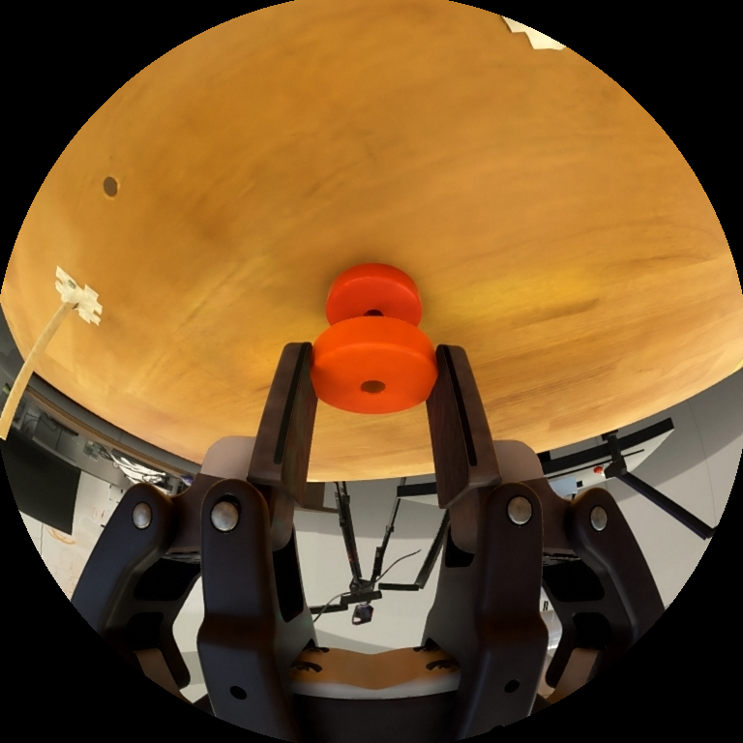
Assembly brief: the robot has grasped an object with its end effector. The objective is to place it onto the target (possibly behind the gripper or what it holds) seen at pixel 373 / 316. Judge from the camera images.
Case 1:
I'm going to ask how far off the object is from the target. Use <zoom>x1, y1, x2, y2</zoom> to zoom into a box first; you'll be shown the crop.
<zoom>240, 200, 490, 450</zoom>
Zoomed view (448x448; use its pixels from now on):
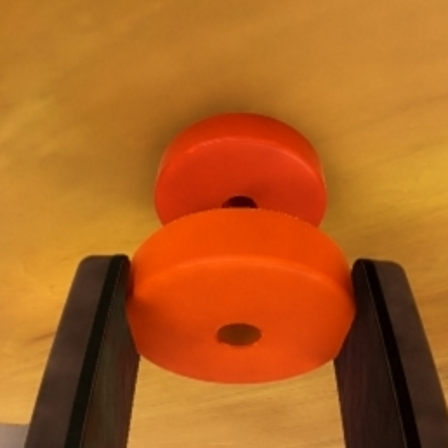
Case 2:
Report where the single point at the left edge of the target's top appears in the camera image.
x=152, y=207
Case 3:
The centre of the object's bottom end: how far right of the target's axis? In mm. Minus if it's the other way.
0
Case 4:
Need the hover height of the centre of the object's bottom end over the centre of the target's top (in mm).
25 mm
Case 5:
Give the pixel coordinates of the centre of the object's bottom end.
x=239, y=285
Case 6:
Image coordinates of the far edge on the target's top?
x=238, y=264
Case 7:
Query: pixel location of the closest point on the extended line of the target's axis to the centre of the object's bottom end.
x=236, y=308
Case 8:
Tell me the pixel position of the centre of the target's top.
x=240, y=209
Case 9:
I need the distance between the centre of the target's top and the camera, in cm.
9.8 cm
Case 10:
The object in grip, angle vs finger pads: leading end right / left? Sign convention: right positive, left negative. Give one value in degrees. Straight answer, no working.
0
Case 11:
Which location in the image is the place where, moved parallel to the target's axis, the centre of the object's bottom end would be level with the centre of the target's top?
x=242, y=185
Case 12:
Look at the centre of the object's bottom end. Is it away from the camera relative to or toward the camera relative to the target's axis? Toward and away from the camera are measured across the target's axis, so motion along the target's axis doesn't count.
Toward
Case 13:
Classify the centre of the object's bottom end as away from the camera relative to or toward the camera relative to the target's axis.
Toward
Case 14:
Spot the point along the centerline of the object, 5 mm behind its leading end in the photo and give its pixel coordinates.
x=239, y=311
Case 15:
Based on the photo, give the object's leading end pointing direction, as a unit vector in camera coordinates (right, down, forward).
[0.01, -0.83, 0.56]
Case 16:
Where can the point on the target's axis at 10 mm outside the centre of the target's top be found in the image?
x=238, y=245
